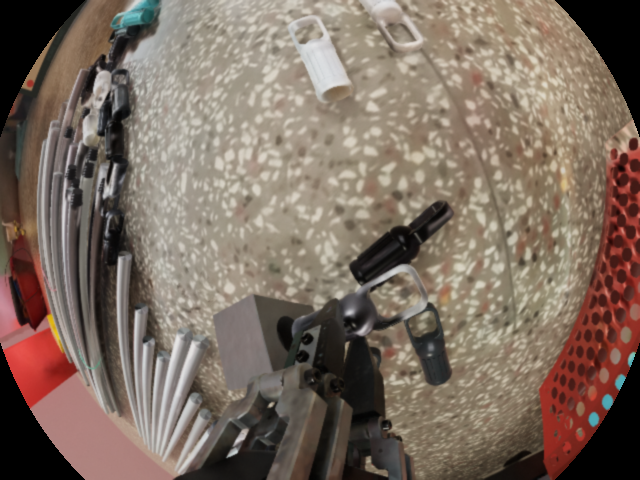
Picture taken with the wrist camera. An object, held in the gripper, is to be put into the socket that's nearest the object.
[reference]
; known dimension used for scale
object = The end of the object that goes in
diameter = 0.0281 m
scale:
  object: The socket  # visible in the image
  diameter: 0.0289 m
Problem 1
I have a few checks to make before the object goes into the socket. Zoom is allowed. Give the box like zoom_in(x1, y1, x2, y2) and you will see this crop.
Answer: zoom_in(250, 190, 480, 420)
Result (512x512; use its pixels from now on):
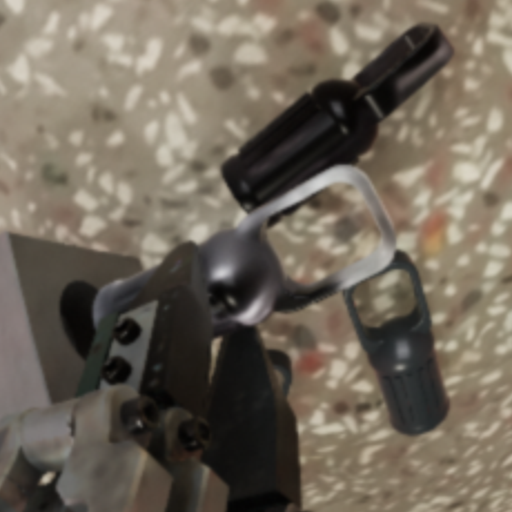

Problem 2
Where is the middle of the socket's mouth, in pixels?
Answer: (91, 323)

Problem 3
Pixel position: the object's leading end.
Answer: (123, 327)

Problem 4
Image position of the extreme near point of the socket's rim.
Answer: (65, 332)

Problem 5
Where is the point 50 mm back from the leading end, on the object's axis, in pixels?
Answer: (272, 262)

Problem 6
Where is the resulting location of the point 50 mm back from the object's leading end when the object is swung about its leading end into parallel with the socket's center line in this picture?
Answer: (275, 261)

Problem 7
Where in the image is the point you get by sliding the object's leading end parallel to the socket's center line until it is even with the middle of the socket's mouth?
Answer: (101, 336)

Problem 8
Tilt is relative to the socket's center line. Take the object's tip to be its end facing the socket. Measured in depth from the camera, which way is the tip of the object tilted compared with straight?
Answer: Away from the camera

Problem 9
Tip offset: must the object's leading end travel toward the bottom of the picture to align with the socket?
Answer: No

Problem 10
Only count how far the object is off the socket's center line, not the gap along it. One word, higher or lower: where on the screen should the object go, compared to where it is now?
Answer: higher

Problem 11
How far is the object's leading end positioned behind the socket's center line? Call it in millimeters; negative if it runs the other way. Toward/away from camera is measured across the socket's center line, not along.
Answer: 1.9

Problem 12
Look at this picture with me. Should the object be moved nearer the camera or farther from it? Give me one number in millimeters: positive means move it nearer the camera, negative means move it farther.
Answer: +1.9 mm
